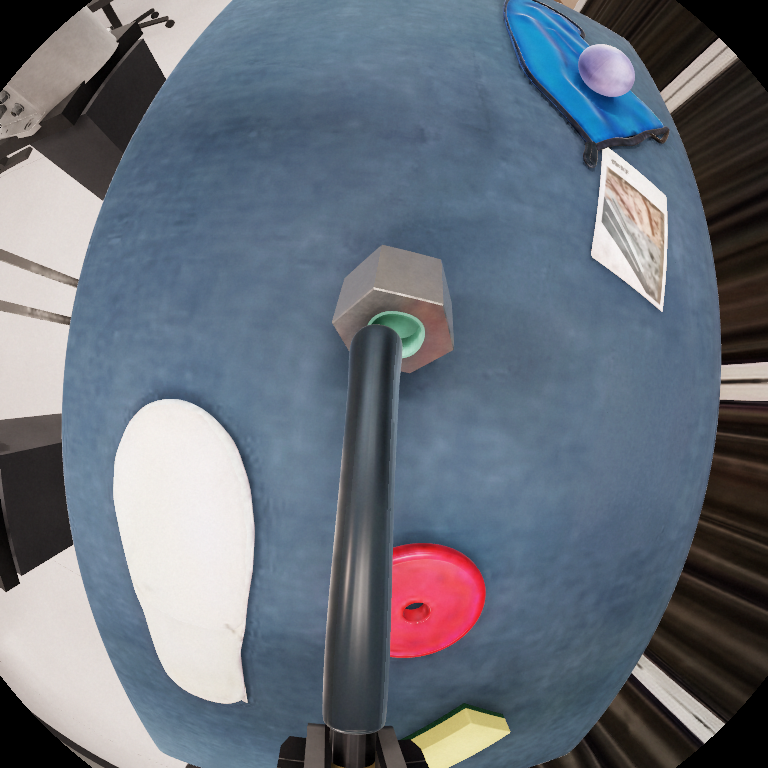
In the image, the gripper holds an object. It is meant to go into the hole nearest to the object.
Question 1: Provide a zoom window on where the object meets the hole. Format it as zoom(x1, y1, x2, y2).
zoom(200, 210, 560, 570)
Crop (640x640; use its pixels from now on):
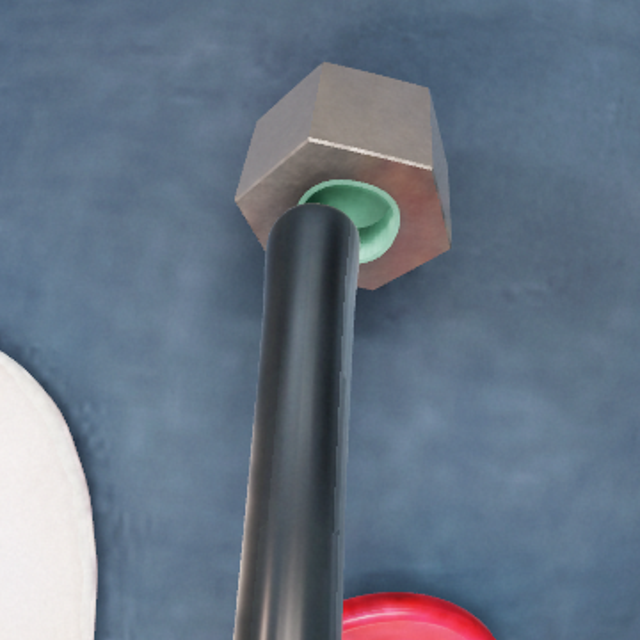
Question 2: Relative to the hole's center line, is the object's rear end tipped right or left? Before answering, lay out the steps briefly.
Leading end at [313, 234]
50 mm back along its center line: [299, 447]
If it were straight, that would be at [283, 447]
The difference has a component of 15.6 px right
At about 5.65 px/mm, that's 15.6 / 5.65 = 2.8 mm
Its rear end leans asin(2.8 / 50) = 3° that way, so its leading end points left
Answer: Right
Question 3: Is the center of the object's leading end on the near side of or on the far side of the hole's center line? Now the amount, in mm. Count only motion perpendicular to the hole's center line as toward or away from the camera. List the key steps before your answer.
Leading end at [313, 234], hole at [345, 225]
Gap along the axis ≈ 6.5 mm
Pushed straight in, it lands at [316, 213]
Its miss has a component of 7.5 px to the near side
Scale that way ≈ 2.92 px/mm
Offset = 7.5 / 2.92 = 2.6 mm
Answer: 2.6 mm to the near side
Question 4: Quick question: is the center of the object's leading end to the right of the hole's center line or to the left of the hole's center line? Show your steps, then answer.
Leading end at [313, 234], hole at [345, 225]
Gap along the axis ≈ 6.5 mm
Pushed straight in, it lands at [316, 213]
Its miss has a component of 30.1 px left
Scale that way ≈ 4.32 px/mm
Offset = 30.1 / 4.32 = 7.0 mm
Answer: Left
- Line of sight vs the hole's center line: 48°
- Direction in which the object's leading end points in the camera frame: [0.04, -0.82, 0.57]
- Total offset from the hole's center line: 7.4 mm
